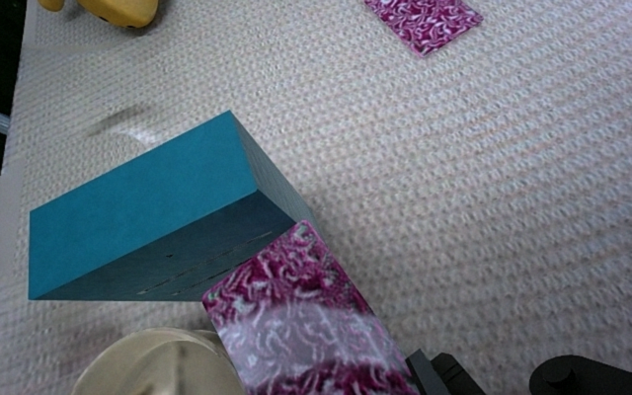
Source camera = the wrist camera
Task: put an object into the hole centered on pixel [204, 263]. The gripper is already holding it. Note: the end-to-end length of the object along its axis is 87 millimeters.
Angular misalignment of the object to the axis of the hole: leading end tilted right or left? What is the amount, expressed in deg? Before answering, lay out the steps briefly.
Leading end at [252, 257]
50 mm back along its center line: [318, 366]
If it were straight, that would be at [291, 383]
The difference has a component of 29.5 px right
At about 2.79 px/mm, that's 29.5 / 2.79 = 10.6 mm
Its rear end leans asin(10.6 / 50) = 12° that way, so its leading end points left
Final answer: left, 12 degrees
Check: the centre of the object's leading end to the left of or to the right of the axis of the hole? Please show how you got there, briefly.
Leading end at [252, 257], hole at [204, 263]
Gap along the axis ≈ 5.7 mm
Pushed straight in, it lands at [249, 245]
Its miss has a component of 47.6 px right
Scale that way ≈ 2.41 px/mm
Offset = 47.6 / 2.41 = 19.8 mm
Final answer: right
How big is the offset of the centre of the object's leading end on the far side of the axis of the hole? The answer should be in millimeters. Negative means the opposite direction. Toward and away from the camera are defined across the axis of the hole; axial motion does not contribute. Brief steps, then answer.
Leading end at [252, 257], hole at [204, 263]
Gap along the axis ≈ 5.7 mm
Pushed straight in, it lands at [249, 245]
Its miss has a component of 4.4 px to the near side
Scale that way ≈ 0.74 px/mm
Offset = 4.4 / 0.74 = 5.9 mm
Final answer: -5.9
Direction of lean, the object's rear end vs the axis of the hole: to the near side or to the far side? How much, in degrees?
near side, 4 degrees
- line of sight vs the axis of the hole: 72 degrees
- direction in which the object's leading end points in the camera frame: [-0.56, -0.74, 0.37]
